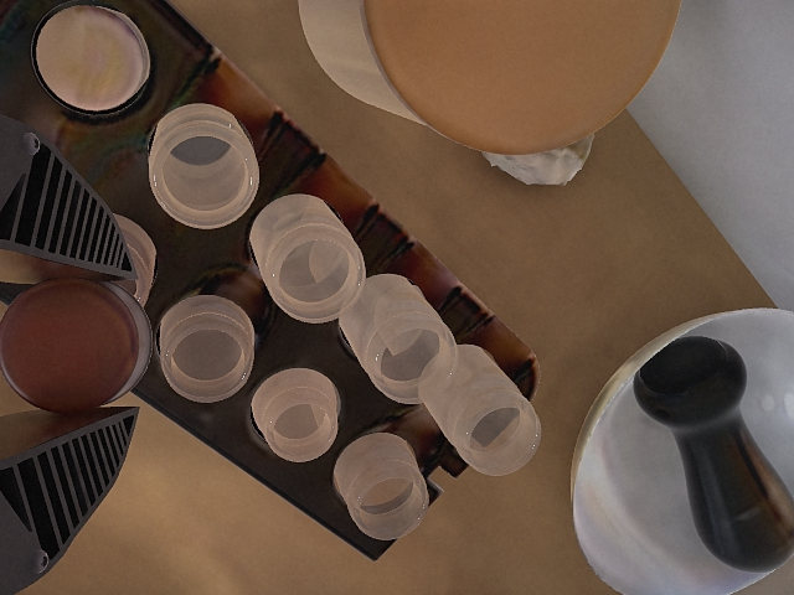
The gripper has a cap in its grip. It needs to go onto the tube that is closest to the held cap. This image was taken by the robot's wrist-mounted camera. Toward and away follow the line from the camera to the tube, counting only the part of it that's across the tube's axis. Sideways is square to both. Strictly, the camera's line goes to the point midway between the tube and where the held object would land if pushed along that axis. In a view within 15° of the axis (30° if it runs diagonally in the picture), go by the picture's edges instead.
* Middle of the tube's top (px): (94,290)
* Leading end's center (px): (84,342)
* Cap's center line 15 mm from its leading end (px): (67,345)
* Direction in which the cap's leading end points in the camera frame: [-0.14, 0.01, 0.99]
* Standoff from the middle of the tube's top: 3.01 cm
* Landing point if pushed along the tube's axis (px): (97,301)
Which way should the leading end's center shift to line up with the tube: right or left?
Left
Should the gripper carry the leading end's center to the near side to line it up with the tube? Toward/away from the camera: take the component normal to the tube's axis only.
Yes
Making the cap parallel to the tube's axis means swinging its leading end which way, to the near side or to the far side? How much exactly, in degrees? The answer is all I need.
Near side, 16°
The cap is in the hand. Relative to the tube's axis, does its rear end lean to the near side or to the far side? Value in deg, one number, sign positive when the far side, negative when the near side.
-16
